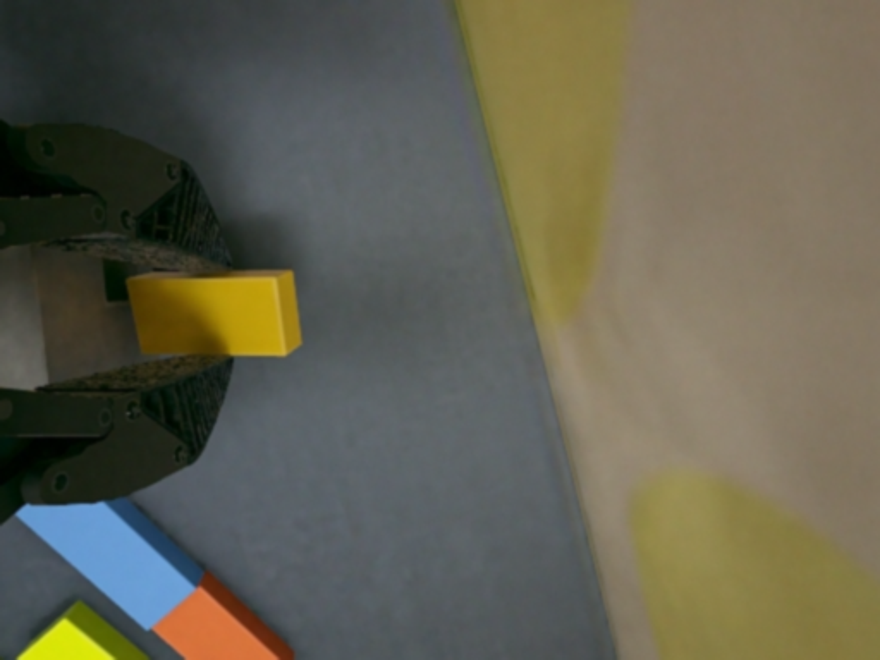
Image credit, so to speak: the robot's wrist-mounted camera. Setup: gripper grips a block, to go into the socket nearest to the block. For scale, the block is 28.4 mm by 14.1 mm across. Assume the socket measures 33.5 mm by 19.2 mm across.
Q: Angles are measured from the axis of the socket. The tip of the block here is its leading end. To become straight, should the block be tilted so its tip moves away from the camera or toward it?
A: It should be tilted so its tip moves toward the camera.
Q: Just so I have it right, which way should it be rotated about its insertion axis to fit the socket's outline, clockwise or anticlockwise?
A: Clockwise
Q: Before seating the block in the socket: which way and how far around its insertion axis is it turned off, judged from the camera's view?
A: counterclockwise 11°
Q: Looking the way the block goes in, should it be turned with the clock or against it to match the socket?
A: With it
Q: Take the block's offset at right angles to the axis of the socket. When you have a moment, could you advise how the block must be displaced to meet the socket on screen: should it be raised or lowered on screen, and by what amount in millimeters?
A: Raised, 21.2 mm
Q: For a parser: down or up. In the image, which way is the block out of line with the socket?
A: down
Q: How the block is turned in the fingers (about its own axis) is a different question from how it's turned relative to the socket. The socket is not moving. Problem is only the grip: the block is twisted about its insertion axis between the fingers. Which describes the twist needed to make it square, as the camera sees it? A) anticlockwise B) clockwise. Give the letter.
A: B
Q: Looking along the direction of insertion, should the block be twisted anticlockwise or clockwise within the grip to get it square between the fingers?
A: clockwise
